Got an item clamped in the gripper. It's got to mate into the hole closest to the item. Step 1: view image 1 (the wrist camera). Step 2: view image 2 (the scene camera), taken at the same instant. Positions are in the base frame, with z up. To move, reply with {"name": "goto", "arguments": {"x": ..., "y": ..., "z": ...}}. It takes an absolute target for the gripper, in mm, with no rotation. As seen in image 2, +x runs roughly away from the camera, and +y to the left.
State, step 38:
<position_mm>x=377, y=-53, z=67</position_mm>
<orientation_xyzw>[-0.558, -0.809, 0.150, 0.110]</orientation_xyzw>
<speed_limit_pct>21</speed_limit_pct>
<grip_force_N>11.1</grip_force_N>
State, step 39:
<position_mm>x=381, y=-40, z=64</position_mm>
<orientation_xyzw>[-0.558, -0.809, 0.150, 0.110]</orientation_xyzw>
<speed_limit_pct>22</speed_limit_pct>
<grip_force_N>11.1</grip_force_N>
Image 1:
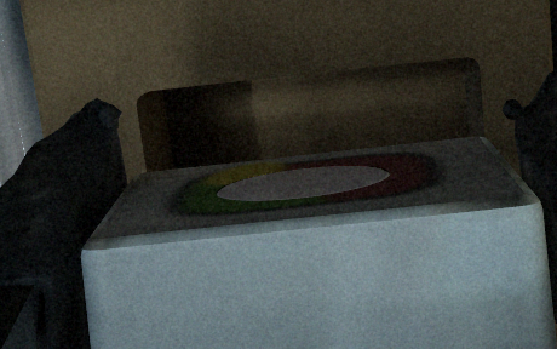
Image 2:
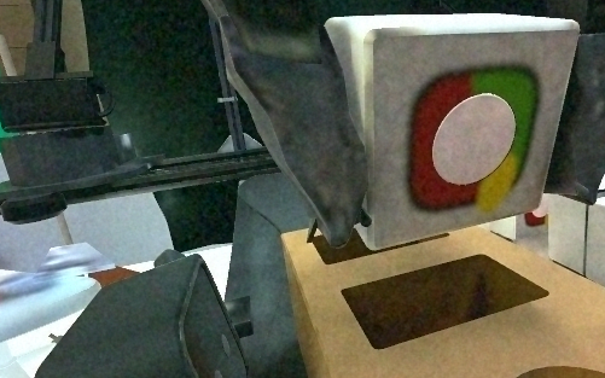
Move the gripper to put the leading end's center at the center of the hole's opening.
{"name": "goto", "arguments": {"x": 381, "y": -40, "z": 43}}
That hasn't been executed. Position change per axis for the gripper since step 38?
x=4, y=13, z=-3
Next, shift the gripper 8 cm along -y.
{"name": "goto", "arguments": {"x": 381, "y": -120, "z": 64}}
